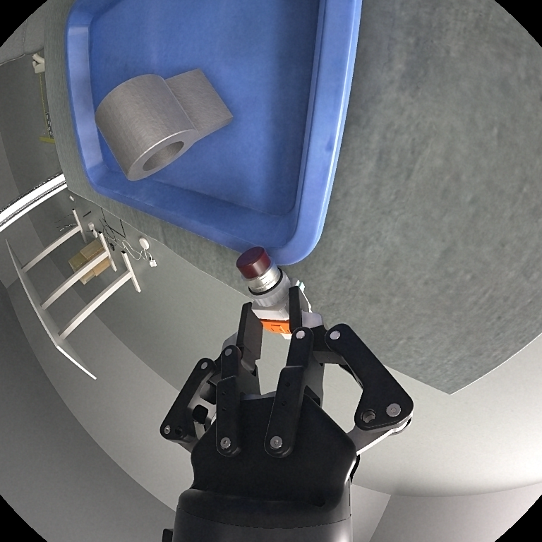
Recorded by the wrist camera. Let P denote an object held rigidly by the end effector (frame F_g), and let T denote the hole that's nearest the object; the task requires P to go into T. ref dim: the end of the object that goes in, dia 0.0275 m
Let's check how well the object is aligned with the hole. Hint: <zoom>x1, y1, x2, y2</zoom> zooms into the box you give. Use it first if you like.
<zoom>80, 50, 370, 340</zoom>
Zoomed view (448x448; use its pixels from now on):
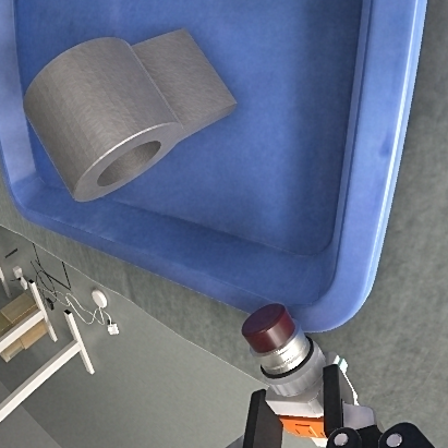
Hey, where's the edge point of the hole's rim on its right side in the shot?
(160, 143)
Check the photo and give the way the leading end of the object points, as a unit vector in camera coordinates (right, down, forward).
[-0.46, -0.73, -0.51]
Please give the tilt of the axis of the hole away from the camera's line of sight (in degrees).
73°
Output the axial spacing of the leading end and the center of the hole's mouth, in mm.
82 mm
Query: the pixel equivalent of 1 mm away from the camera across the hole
0.7
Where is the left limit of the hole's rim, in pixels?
(98, 185)
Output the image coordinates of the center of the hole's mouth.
(129, 163)
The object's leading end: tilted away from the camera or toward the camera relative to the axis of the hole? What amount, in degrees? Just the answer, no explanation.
Toward, 11°
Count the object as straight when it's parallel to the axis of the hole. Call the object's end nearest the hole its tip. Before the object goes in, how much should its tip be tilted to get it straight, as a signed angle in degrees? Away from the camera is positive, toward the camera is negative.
+11°
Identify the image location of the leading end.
(261, 317)
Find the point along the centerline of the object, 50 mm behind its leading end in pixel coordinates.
(314, 396)
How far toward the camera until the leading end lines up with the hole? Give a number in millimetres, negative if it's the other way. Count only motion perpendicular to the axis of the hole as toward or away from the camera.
2
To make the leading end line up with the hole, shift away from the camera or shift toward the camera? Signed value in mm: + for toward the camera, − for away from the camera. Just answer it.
2
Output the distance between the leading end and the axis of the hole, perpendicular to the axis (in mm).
11 mm
